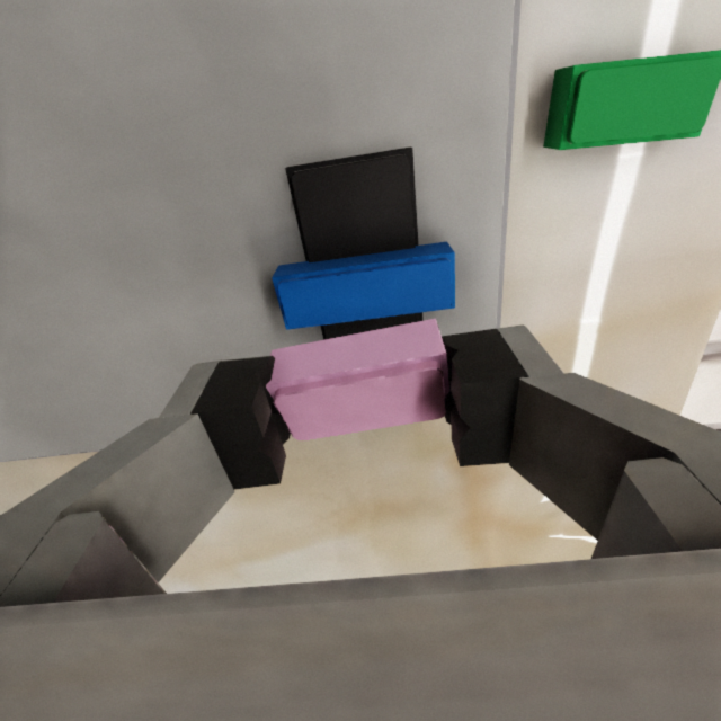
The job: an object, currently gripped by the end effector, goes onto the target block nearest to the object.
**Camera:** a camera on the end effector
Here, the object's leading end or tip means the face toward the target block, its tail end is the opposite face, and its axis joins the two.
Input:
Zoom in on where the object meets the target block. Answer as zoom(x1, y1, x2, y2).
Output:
zoom(240, 130, 620, 510)
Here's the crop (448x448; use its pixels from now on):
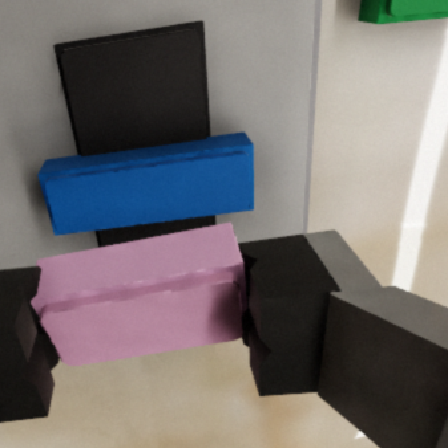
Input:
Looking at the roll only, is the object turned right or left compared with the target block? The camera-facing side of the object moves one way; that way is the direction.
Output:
left
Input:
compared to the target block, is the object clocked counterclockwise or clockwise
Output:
counterclockwise
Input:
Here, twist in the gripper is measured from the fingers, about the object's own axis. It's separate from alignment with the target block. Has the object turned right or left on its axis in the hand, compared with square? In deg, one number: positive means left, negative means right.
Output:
5
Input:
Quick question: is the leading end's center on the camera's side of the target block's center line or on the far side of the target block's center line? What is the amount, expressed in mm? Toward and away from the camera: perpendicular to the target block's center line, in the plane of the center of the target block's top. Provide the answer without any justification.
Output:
2 mm to the far side
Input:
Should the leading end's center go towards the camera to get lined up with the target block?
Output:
yes
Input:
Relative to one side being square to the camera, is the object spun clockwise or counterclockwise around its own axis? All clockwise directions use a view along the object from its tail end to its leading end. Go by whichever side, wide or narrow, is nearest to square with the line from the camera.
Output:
counterclockwise
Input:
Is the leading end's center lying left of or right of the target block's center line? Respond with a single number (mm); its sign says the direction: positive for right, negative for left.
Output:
-2
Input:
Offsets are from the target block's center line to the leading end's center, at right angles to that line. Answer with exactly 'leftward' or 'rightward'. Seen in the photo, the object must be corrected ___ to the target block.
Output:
rightward
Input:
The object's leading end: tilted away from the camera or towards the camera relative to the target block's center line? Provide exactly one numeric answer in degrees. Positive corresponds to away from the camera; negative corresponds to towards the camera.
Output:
-10
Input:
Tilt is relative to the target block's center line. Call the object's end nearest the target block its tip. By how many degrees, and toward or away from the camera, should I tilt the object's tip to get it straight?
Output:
10 degrees, away from the camera.
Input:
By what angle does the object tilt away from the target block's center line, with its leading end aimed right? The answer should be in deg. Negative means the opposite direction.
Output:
-1
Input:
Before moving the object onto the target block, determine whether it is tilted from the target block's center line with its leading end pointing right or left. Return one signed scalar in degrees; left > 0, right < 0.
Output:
1
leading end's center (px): (141, 276)
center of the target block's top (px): (148, 196)
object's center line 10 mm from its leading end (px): (144, 320)
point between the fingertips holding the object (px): (142, 284)
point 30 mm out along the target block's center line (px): (151, 266)
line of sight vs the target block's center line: 23 degrees
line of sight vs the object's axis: 43 degrees
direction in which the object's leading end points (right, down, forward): [-0.04, -0.67, 0.74]
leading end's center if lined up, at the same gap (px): (151, 266)
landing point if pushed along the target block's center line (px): (141, 204)
